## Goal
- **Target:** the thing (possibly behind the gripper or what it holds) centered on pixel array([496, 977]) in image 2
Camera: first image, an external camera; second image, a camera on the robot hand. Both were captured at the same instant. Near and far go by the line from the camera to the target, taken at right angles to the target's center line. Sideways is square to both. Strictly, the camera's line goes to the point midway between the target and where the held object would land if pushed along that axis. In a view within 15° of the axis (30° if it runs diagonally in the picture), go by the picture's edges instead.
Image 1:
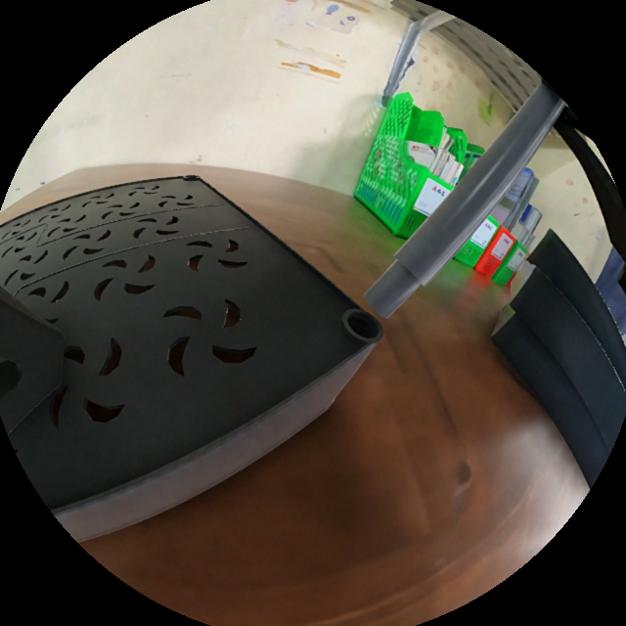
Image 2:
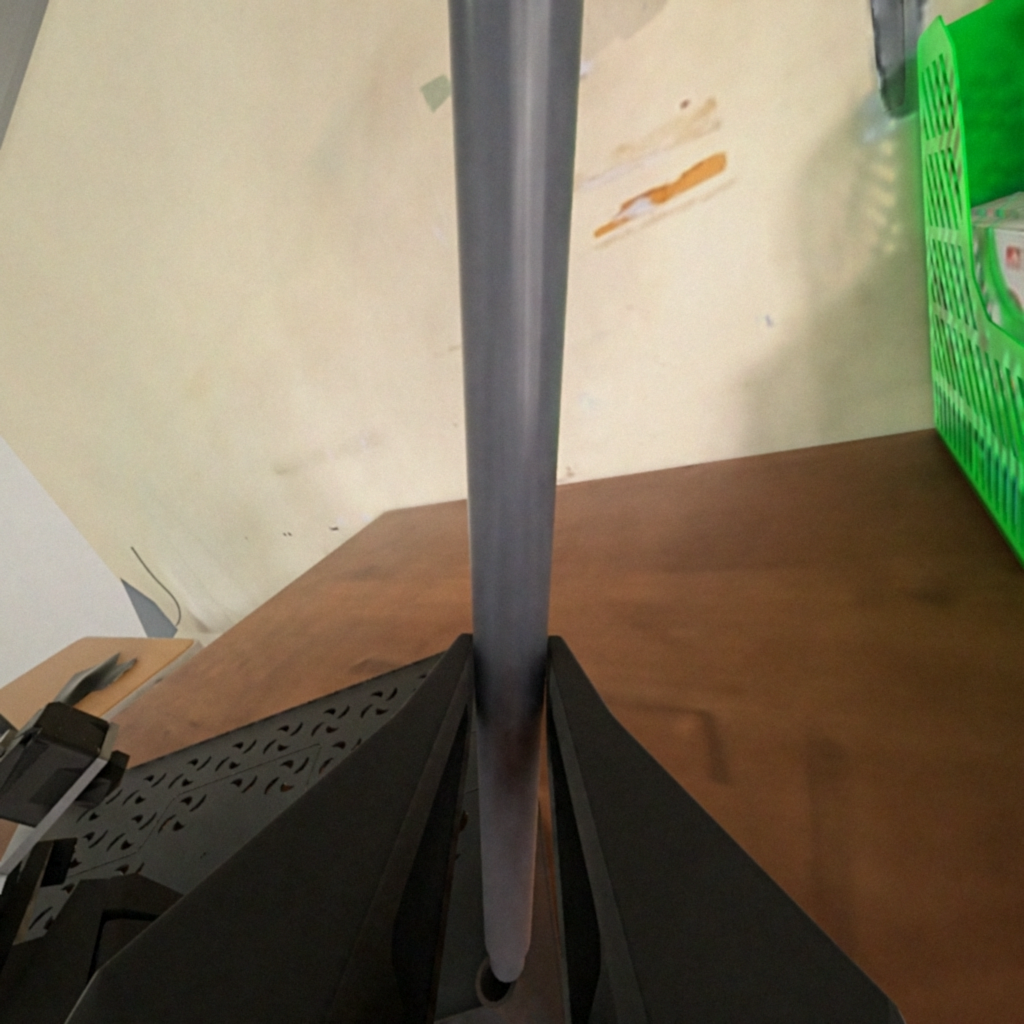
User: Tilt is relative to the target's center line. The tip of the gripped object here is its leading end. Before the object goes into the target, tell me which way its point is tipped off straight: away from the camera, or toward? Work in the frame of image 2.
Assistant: Away
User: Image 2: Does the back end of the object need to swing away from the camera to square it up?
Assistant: Yes
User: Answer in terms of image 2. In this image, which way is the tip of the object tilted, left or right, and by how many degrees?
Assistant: Left, 12.5 degrees
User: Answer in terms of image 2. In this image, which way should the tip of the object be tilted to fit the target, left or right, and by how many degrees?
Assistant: Right, 12.5 degrees
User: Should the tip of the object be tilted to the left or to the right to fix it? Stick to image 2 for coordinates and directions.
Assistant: The tip should be tilted to the right.
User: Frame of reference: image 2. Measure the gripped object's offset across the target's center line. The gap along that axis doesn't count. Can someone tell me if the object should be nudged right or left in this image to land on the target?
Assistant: It should be nudged left.
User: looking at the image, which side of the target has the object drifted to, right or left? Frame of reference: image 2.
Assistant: right
